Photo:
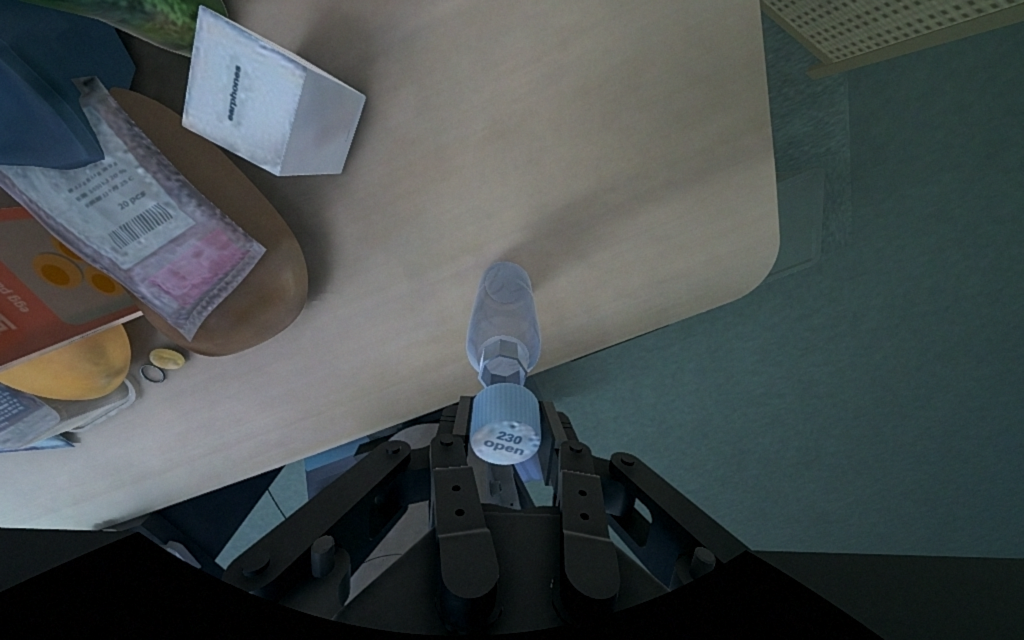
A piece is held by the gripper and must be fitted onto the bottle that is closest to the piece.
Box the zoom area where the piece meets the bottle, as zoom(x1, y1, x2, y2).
zoom(420, 310, 580, 470)
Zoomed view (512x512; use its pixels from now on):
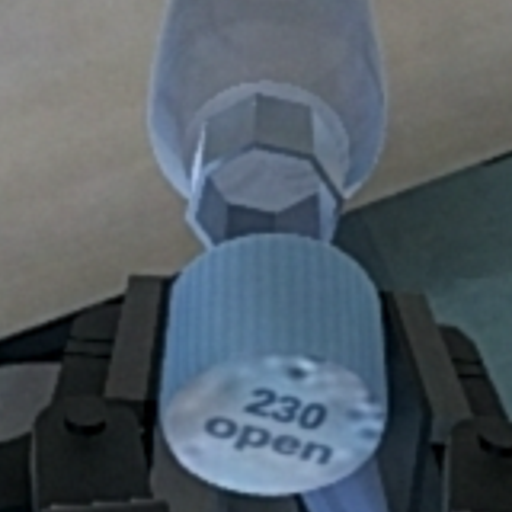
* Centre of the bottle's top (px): (265,210)
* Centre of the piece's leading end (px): (273,310)
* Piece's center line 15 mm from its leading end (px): (273,386)
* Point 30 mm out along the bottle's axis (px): (262,318)
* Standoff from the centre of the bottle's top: 25.1 mm
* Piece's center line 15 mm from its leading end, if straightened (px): (272,375)
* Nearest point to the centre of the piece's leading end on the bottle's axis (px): (263,298)
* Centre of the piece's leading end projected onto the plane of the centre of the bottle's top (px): (273,221)
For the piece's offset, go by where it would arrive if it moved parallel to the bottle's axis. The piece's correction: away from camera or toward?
Toward the camera.
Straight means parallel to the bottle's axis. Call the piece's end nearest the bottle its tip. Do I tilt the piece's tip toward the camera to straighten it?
No.
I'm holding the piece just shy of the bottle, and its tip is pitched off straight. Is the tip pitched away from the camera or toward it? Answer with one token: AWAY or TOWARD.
TOWARD
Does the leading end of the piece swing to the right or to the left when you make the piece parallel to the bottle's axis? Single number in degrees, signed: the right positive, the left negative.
0.9
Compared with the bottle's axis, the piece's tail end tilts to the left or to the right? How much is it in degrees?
0.9° right
